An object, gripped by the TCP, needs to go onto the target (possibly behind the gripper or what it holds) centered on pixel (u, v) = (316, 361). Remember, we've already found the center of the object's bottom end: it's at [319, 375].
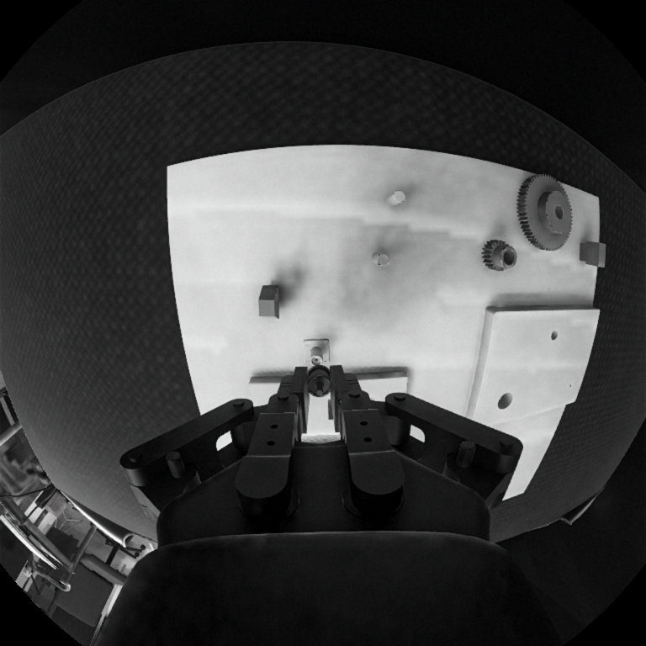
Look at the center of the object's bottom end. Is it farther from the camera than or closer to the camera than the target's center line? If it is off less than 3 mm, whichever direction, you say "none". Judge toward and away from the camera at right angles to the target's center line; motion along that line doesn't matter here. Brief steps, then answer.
Leading end at [319, 375], target at [316, 361]
Gap along the axis ≈ 17.0 mm
Pushed straight on, it lands at [318, 363]
Its miss has a component of 2.6 px farther from the camera
Scale that way ≈ 1.39 px/mm
Offset = 2.6 / 1.39 = 1.9 mm
=> none
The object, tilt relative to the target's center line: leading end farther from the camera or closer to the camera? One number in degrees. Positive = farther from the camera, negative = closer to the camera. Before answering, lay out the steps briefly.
If it were straight, the object would be seen about 28° from end-on
It's seen about 24° from end-on
Its tail end leans 28 - 24 = 4° closer to the camera, so its leading end points farther from the camera
=> 4
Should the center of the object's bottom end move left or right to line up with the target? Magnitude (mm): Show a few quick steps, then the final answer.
Leading end at [319, 375], target at [316, 361]
Gap along the axis ≈ 17.0 mm
Pushed straight on, it lands at [318, 363]
Its miss has a component of 2.5 px right
Scale that way ≈ 1.54 px/mm
Offset = 2.5 / 1.54 = 1.6 mm
=> Left, 1.6 mm
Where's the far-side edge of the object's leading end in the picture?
[319, 386]
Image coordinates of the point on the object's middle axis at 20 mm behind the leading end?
[319, 391]
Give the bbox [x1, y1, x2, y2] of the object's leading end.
[306, 364, 331, 386]
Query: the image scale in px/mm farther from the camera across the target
1.4
